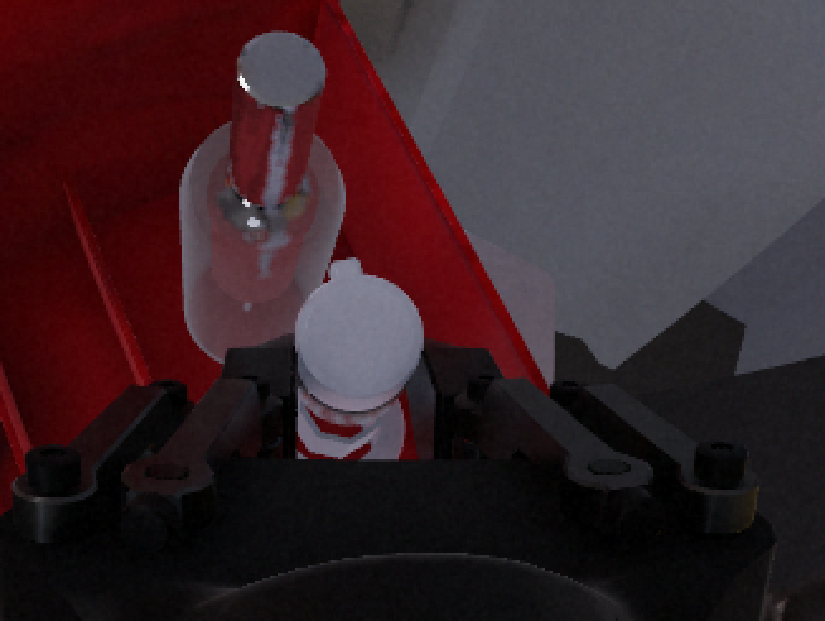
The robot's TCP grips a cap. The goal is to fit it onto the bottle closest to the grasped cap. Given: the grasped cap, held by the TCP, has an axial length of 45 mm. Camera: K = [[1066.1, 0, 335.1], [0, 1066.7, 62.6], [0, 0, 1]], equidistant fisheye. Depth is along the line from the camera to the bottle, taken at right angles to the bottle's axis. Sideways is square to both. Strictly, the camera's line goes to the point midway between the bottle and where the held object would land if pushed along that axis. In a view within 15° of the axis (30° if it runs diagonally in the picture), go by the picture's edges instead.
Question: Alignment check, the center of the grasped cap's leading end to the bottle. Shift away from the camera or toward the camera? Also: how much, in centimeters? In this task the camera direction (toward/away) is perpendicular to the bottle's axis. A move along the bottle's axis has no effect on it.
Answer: Toward, 0.52 cm
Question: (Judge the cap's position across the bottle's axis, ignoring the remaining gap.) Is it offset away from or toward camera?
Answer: Away
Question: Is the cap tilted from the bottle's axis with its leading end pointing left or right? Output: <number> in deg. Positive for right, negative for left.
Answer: 1
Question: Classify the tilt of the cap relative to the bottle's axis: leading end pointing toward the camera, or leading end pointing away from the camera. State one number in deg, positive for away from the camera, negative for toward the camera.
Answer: 8
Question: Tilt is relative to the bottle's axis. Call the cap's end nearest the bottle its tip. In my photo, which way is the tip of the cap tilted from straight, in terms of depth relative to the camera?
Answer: Away from the camera
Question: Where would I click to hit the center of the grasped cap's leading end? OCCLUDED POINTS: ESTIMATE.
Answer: [348, 371]
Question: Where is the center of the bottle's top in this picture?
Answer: [342, 402]
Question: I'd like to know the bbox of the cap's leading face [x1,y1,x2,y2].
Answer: [293, 317, 404, 426]
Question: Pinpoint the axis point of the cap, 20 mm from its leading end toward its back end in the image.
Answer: [353, 356]
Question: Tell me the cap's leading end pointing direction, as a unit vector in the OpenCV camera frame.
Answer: [-0.03, 0.43, 0.90]
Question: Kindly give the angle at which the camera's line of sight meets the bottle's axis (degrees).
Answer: 15°
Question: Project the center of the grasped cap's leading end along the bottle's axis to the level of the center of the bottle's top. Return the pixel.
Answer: [344, 378]
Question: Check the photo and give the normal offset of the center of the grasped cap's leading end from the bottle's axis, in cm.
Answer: 0.56 cm
